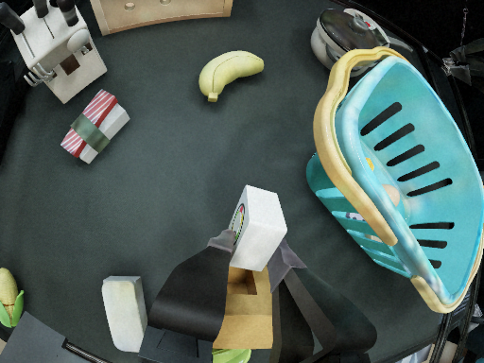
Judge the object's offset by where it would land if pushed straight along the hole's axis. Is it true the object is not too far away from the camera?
Yes
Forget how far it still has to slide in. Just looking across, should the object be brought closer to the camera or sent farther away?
farther away
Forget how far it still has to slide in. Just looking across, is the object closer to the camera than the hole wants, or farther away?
closer
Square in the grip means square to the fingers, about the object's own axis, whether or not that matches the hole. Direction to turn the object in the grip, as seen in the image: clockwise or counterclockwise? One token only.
clockwise
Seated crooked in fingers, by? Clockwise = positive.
-5°
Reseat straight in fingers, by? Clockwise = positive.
+5°
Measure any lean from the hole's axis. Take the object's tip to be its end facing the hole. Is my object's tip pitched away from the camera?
Yes.
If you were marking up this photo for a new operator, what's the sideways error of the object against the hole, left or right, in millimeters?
Left, 3 mm
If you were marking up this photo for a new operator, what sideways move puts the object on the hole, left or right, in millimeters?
Right, 3 mm
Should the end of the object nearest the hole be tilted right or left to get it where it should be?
right
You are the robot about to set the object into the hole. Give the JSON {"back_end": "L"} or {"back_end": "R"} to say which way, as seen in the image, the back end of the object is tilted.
{"back_end": "R"}
